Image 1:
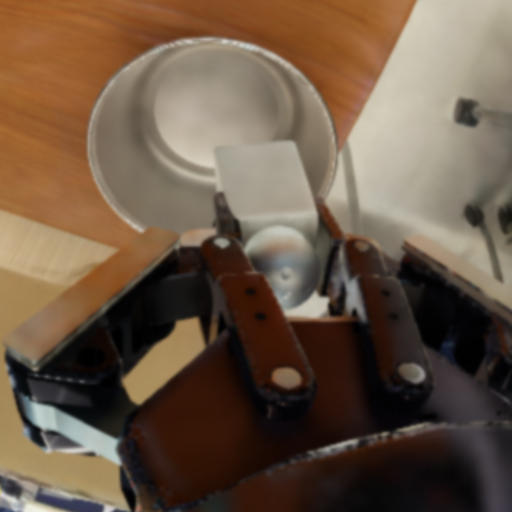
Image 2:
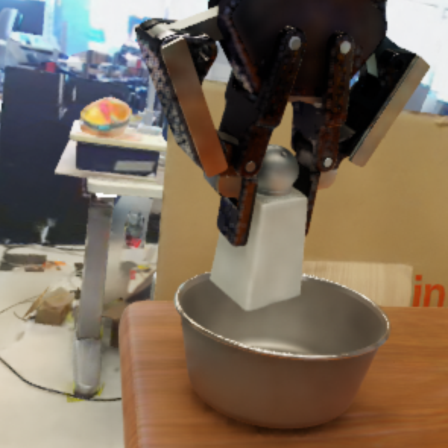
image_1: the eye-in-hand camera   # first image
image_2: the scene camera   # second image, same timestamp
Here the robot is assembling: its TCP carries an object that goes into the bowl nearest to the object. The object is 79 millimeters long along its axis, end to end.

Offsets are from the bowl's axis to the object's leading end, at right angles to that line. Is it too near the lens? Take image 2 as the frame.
Yes
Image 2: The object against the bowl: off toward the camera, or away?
toward the camera
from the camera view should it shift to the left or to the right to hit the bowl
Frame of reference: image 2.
to the right
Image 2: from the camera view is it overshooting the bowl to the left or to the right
to the left
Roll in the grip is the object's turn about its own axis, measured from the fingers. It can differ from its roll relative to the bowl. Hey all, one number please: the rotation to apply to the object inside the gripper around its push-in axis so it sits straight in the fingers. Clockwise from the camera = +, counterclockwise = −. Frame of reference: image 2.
8°
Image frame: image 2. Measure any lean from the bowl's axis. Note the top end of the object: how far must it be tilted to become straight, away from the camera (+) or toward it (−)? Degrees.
10°
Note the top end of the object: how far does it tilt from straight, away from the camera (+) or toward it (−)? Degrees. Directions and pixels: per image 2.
-10°
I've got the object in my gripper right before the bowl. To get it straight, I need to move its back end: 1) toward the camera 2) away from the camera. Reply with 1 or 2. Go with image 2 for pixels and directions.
2
